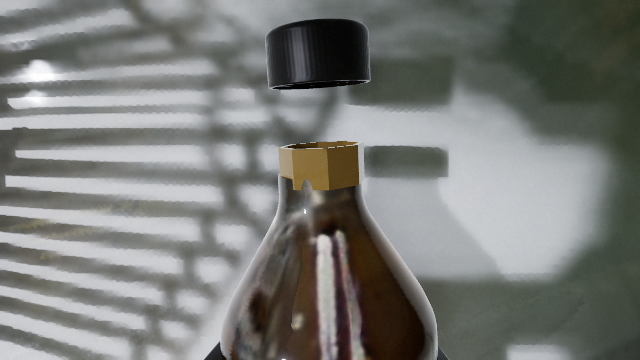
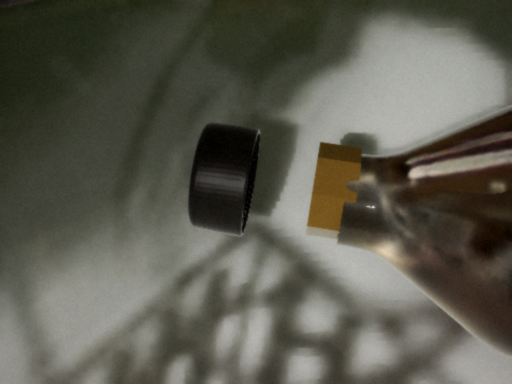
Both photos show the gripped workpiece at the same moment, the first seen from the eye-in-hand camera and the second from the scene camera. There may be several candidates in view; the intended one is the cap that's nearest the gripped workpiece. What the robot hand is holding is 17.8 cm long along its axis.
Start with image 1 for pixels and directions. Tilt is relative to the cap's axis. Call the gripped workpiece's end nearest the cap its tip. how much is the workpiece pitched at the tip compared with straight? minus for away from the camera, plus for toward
-2°

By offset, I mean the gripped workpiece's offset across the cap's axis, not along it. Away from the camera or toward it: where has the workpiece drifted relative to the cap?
Toward it
